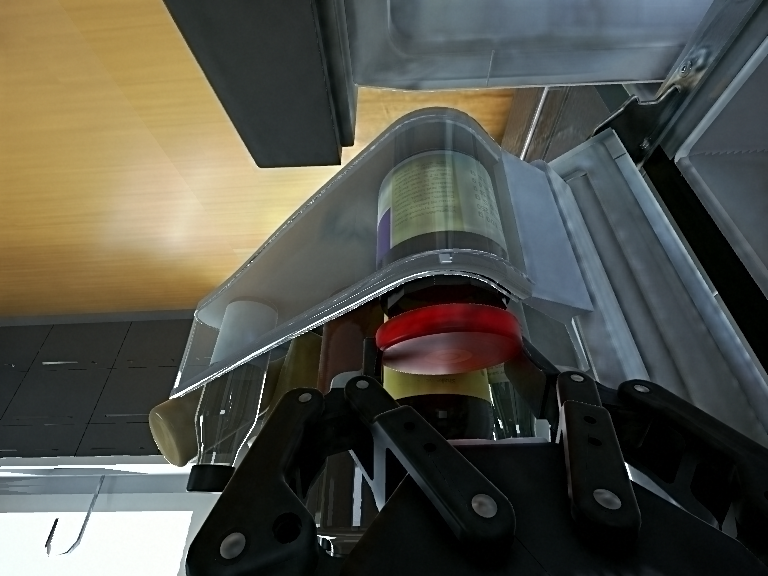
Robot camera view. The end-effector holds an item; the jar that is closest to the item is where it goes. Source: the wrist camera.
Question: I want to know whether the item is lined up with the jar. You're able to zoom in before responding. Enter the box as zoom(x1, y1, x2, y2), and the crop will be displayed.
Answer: zoom(350, 180, 610, 440)
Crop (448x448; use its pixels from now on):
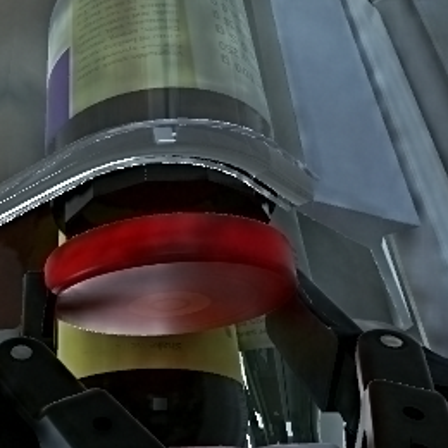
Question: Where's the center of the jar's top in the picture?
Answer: (164, 234)
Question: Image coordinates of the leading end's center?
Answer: (164, 264)
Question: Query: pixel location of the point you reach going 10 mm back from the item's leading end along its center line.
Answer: (168, 301)
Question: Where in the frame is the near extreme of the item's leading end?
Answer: (158, 213)
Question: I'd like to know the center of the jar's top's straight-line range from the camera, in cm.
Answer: 17.1 cm
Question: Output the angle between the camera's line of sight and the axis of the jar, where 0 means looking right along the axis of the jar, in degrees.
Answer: 63.2°
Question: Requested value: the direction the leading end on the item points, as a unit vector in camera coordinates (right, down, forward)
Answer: [-0.02, -0.88, 0.48]
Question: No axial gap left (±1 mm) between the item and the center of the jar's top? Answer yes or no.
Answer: No
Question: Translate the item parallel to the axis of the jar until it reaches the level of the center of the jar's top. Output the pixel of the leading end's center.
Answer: (160, 227)
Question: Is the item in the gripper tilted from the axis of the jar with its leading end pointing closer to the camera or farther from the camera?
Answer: Closer
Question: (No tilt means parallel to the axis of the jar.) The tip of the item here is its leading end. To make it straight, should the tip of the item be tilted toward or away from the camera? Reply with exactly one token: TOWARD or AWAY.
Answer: AWAY
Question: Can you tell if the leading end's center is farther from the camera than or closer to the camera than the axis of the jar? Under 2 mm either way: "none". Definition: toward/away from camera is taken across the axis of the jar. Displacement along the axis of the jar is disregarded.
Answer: Closer
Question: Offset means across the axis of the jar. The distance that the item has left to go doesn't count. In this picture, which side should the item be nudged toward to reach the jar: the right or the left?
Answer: It should be nudged toward the right.
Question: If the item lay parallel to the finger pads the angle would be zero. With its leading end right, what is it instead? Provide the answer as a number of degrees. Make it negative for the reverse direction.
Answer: 1.1
